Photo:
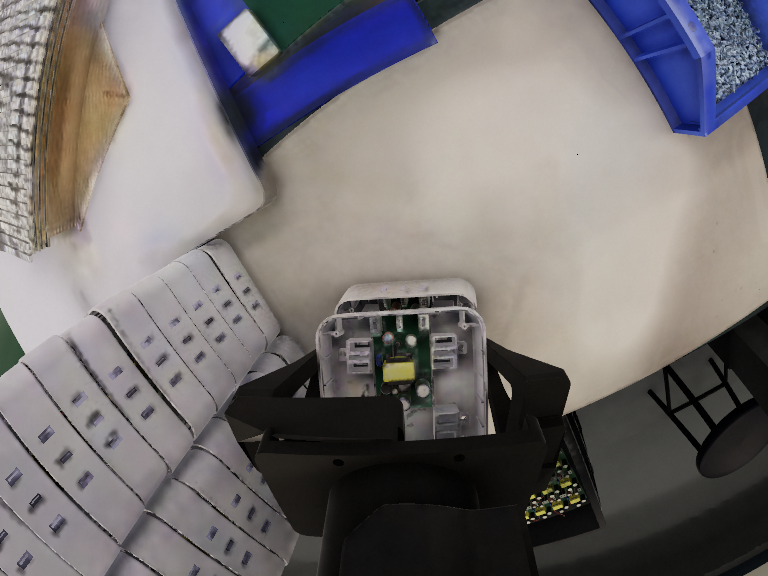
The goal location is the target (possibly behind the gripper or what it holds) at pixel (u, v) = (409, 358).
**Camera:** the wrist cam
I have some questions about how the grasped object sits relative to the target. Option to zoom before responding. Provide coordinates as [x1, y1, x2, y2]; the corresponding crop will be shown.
[270, 230, 570, 530]
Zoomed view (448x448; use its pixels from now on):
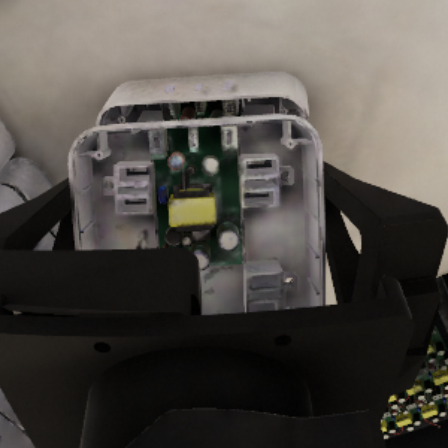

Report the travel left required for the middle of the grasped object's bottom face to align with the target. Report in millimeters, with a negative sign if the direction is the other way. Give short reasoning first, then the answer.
Leading end at (200, 232), target at (208, 191)
Gap along the axis ≈ 29.9 mm
Pushed straight on, it lands at (210, 191)
Its miss has a component of 1.7 px right
Scale that way ≈ 2.2 px/mm
Offset = 1.7 / 2.2 = 0.8 mm
Answer: 0.8

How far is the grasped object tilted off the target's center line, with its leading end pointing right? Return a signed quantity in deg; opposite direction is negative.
-2

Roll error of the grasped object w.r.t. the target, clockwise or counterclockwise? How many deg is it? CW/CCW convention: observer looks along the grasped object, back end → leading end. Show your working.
Across its leading end, its midline runs from (89, 236) to (313, 224)
Matched to the target, that would run from (89, 239) to (313, 221)
So it's rolled about 2° clockwise
Answer: 2° clockwise

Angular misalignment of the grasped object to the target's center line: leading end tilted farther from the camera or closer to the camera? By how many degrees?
27° farther

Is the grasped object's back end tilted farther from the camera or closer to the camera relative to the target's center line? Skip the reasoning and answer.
Closer
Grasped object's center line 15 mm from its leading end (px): (200, 242)
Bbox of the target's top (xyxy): [88, 90, 313, 265]
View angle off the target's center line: 36°
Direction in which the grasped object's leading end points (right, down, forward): [0.07, 0.03, 1.00]
